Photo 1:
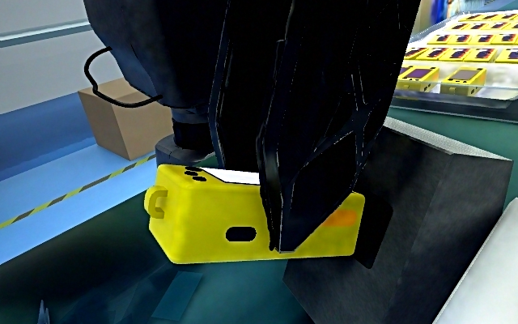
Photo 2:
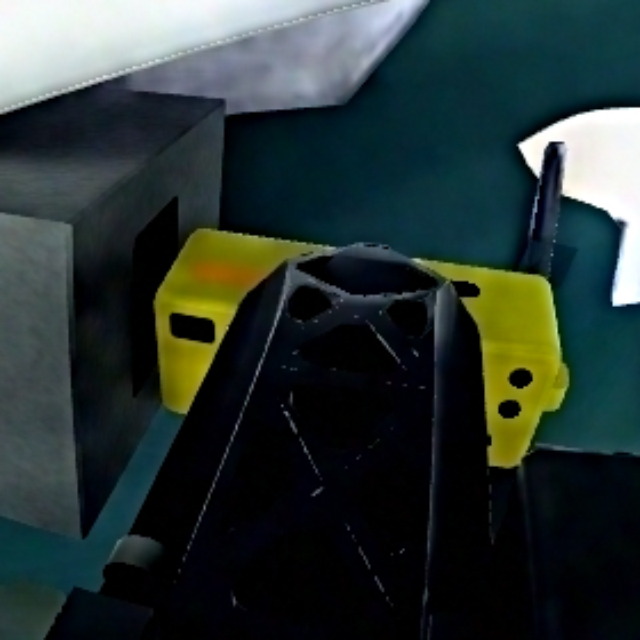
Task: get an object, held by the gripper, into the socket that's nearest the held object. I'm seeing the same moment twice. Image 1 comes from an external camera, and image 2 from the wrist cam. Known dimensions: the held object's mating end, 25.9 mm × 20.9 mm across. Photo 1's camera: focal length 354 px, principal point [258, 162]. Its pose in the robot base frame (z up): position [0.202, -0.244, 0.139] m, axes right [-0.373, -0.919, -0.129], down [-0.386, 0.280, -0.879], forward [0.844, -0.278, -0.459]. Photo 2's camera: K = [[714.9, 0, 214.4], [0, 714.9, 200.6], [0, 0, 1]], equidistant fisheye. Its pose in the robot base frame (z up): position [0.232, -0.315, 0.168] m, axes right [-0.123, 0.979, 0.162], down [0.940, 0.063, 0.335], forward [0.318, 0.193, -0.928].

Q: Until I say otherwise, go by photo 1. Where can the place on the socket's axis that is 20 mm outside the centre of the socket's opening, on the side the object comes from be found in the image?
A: [304, 219]
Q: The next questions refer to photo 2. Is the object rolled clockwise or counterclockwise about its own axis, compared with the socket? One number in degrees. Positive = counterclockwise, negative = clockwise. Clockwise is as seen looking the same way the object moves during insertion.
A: 11
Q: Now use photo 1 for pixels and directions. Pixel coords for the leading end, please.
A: [335, 214]
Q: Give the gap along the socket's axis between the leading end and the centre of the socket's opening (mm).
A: 3.2 mm
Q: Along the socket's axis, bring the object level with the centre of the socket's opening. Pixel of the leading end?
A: [342, 214]
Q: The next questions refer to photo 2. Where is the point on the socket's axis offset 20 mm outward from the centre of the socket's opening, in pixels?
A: [275, 313]
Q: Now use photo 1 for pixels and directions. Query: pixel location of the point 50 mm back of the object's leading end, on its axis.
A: [201, 210]
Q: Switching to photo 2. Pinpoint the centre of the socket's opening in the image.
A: [156, 294]
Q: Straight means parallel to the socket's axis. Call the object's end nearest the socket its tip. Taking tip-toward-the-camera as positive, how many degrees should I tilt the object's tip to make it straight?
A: 2 degrees
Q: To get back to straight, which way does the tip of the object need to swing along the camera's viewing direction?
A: Toward the camera
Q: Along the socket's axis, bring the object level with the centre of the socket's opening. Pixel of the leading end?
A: [157, 315]
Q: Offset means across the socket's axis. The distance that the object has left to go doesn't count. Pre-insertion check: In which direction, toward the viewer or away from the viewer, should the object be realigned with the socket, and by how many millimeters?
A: Toward the viewer, 2.9 mm
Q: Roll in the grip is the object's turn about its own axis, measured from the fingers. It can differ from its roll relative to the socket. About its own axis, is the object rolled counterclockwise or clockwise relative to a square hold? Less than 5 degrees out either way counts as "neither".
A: Counterclockwise
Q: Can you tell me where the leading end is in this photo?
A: [175, 318]
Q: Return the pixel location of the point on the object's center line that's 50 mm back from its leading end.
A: [474, 366]
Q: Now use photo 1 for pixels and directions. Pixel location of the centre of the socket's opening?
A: [351, 218]
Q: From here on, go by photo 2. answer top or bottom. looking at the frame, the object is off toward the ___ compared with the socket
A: bottom
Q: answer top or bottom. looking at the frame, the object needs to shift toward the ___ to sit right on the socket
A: top
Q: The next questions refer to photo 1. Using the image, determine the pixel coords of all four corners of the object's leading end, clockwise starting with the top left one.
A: [318, 178], [369, 196], [356, 256], [308, 229]
